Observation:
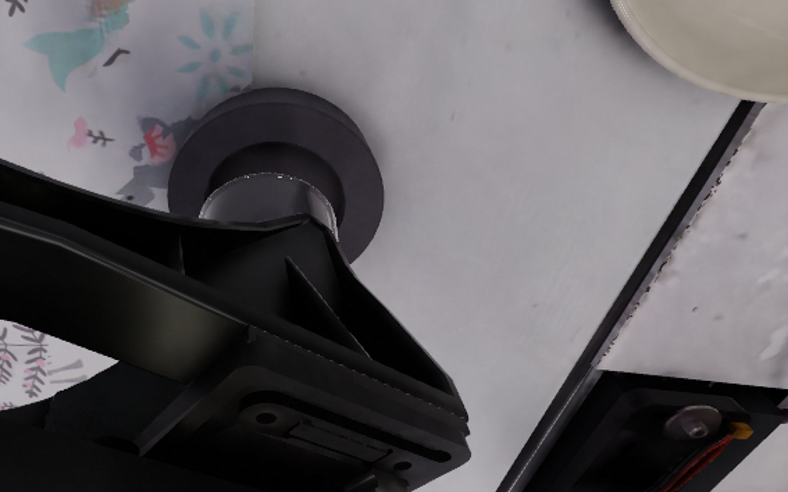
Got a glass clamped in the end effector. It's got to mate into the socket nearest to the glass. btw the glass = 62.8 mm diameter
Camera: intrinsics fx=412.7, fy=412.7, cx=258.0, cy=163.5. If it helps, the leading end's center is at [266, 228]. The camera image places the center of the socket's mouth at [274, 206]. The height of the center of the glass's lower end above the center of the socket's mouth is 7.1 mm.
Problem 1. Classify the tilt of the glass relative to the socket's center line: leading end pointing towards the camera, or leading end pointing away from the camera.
Towards
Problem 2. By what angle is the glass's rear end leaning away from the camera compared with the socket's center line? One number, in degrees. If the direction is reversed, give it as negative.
7
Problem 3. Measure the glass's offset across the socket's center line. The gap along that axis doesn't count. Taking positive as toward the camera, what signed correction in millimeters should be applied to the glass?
+7.5 mm
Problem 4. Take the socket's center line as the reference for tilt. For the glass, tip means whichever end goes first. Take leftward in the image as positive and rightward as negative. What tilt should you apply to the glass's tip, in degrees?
-2°
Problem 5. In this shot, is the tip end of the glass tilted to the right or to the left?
It's tilted to the left.
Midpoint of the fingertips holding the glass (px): [247, 263]
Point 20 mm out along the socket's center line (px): [273, 231]
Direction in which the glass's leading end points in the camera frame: [0.02, -0.54, 0.84]
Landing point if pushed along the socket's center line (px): [267, 220]
